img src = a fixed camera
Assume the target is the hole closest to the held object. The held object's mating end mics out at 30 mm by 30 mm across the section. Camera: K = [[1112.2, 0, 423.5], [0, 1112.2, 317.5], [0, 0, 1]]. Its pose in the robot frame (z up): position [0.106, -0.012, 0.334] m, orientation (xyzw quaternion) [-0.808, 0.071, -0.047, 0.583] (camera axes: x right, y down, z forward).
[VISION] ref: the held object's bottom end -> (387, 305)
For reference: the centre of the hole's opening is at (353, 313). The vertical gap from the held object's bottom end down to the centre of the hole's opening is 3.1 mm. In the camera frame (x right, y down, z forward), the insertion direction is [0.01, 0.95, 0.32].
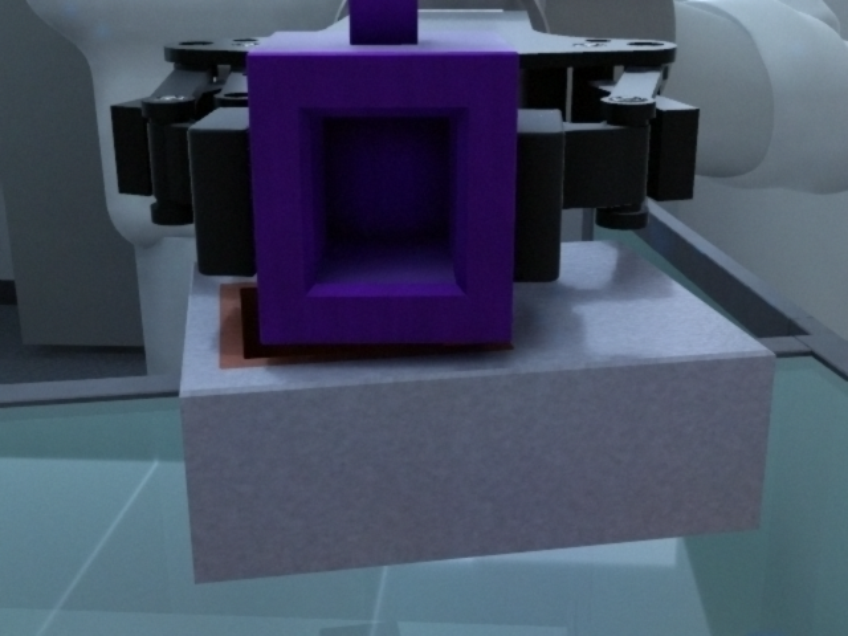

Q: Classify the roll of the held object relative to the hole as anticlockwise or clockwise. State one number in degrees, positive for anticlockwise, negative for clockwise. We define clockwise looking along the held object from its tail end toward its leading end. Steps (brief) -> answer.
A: Across its leading end, its midline runs from (273, 305) to (501, 304)
Matched to the hole, that would run from (273, 311) to (498, 299)
So it's rolled about 9° clockwise
Final answer: -9
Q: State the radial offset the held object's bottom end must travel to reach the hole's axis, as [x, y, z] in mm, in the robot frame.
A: [-3.8, 6.6, 0.0]
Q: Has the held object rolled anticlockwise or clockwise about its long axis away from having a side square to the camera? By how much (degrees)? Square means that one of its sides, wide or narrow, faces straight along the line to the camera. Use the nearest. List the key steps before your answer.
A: Across its leading end, its midline runs from (273, 305) to (501, 304)
Square to the camera, that would run from (273, 306) to (500, 303)
So it's rolled about 1° clockwise
Final answer: 1° clockwise
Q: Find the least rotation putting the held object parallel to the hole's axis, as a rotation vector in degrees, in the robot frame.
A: [0, 0, 0]
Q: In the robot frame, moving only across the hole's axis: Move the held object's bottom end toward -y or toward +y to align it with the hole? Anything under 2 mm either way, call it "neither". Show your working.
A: Move to the right ≈ -4.6 mm, along [0.99, -0.12, 0.00]
Move further from the camera ≈ 6.1 mm, along [0.12, 0.99, 0.00]
y: -4.6 × -0.12 + 6.1 × 0.99 = 6.6 mm
Final answer: +y
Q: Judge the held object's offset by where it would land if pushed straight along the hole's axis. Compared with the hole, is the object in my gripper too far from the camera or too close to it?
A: It's too close to the camera.
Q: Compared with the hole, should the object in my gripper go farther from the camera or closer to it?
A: It should go farther from the camera.
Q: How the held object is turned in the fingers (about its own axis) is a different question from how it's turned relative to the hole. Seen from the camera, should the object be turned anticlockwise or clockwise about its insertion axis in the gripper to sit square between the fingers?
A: Clockwise
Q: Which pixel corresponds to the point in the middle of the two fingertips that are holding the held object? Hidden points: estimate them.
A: (376, 198)
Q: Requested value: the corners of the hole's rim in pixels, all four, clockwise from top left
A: (239, 288), (442, 276), (487, 343), (243, 359)
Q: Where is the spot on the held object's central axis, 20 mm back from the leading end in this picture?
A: (385, 154)
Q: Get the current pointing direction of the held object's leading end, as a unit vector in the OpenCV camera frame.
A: [0.00, 0.95, 0.32]
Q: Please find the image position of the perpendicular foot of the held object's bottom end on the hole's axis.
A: (353, 292)
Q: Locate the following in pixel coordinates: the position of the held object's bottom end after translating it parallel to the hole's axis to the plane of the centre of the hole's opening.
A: (388, 327)
